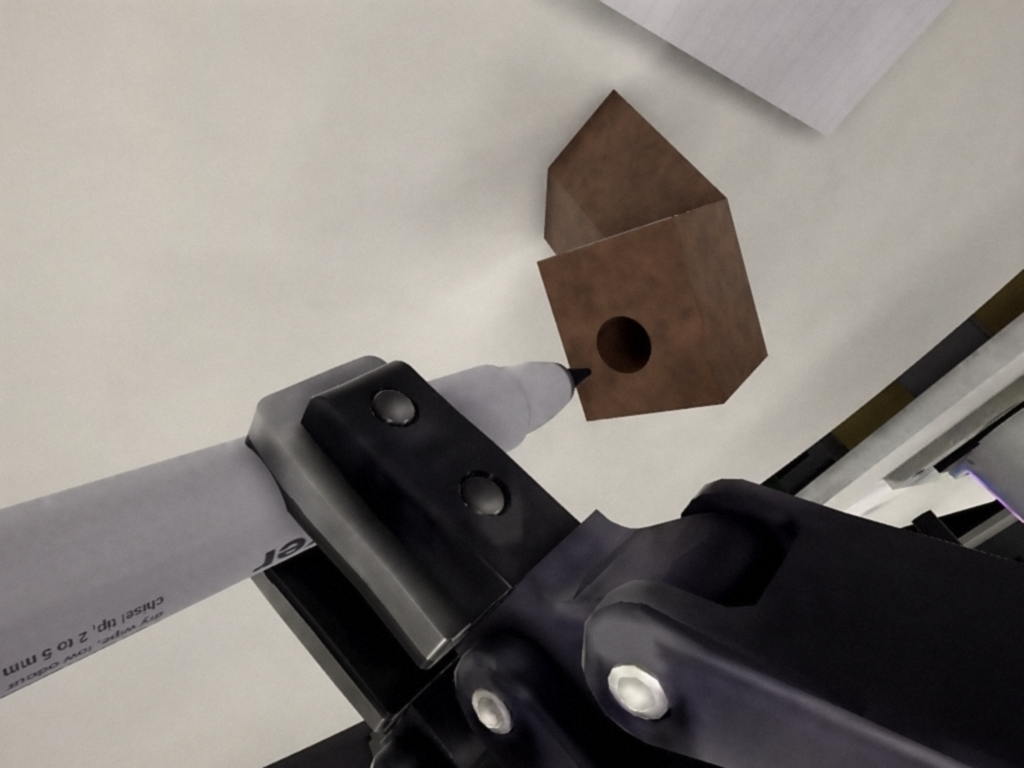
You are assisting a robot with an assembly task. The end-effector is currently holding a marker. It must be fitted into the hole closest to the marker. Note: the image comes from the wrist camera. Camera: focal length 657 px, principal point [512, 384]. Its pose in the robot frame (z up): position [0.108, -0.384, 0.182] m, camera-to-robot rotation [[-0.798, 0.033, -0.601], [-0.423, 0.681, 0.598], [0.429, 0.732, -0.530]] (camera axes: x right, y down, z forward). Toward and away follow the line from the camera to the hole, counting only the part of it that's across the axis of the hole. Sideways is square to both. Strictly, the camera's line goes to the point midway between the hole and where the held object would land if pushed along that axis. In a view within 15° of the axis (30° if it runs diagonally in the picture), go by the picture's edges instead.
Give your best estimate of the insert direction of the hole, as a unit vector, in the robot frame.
[-0.92, 0.00, -0.40]
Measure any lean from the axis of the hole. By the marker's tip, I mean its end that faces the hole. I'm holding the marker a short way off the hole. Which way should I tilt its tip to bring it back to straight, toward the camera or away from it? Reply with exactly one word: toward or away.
away
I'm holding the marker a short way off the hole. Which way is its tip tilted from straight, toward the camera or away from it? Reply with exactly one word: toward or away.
toward
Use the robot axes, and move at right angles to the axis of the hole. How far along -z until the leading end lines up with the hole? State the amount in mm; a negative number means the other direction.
+0.5
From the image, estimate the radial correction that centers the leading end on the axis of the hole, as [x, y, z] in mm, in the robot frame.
[0.2, 0.0, -0.5]
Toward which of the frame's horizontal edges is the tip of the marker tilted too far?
Toward the bottom edge
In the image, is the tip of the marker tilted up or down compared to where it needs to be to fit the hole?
down
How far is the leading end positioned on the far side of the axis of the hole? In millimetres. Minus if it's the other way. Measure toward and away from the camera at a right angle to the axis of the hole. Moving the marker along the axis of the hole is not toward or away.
-0.2
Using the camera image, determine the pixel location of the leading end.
[583, 373]
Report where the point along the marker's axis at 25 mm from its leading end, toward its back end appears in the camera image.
[503, 404]
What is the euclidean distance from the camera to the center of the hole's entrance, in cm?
15.5 cm
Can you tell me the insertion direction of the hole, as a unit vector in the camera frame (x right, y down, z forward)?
[0.56, -0.32, 0.76]
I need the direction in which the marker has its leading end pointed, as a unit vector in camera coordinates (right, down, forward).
[0.66, -0.24, 0.72]
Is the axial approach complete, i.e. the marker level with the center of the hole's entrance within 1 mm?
no
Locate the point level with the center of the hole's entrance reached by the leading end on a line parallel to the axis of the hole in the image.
[624, 346]
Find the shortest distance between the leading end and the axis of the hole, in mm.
0.5 mm
